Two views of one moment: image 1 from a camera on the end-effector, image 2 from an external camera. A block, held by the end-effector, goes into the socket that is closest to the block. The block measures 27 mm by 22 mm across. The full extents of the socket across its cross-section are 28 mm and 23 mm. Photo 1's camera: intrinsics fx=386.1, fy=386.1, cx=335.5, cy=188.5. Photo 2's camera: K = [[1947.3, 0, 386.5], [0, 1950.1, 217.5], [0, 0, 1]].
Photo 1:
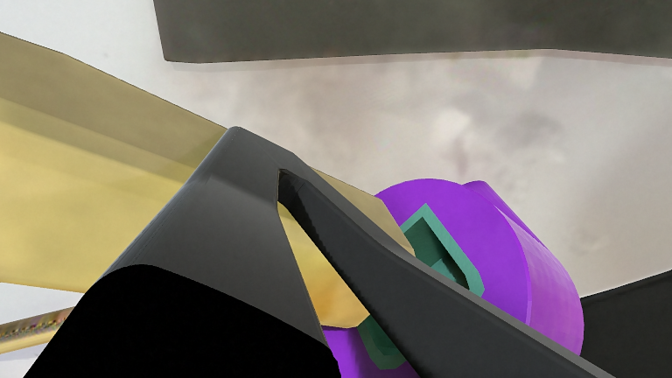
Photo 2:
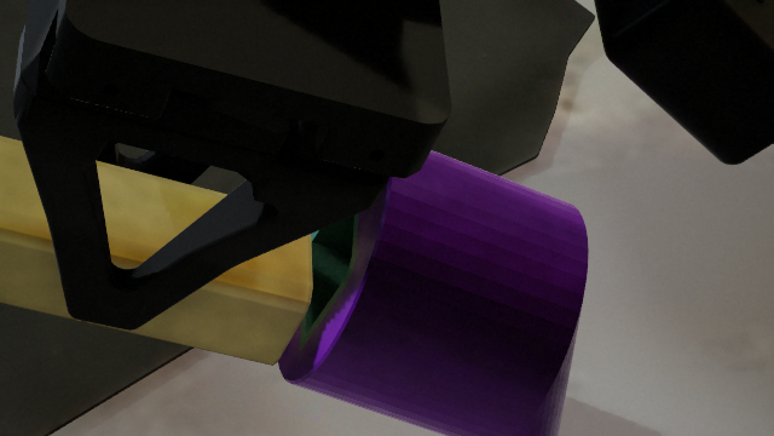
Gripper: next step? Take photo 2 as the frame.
Tilt the block's tail end 5 degrees toward the top of the picture, pivoting on its leading end. Shift the block 8.9 mm toward the top of the picture and 3.2 mm toward the viewer. Then push it straight in.

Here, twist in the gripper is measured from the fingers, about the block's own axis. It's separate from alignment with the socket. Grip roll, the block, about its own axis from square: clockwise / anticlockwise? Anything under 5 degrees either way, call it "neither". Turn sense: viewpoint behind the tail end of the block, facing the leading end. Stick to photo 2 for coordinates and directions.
neither
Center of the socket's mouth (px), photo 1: (404, 287)
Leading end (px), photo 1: (367, 266)
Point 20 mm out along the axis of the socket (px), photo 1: (352, 271)
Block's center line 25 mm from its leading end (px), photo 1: (288, 243)
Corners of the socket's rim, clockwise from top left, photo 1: (347, 284), (422, 216), (477, 292), (384, 364)
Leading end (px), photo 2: (294, 286)
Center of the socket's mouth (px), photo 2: (330, 255)
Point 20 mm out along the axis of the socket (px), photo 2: (244, 224)
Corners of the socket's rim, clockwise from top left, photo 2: (356, 175), (351, 269), (304, 336), (311, 241)
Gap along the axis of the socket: 4.3 mm
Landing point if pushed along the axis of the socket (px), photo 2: (312, 293)
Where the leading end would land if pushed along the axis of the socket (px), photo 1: (377, 269)

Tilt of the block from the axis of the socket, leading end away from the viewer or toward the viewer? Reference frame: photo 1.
Toward

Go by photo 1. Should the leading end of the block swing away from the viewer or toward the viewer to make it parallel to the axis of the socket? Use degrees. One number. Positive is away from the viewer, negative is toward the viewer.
5

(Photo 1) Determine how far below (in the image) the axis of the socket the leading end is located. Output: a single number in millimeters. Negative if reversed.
-2.2

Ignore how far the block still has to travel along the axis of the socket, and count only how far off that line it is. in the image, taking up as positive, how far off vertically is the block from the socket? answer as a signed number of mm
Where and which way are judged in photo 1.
+2.2 mm
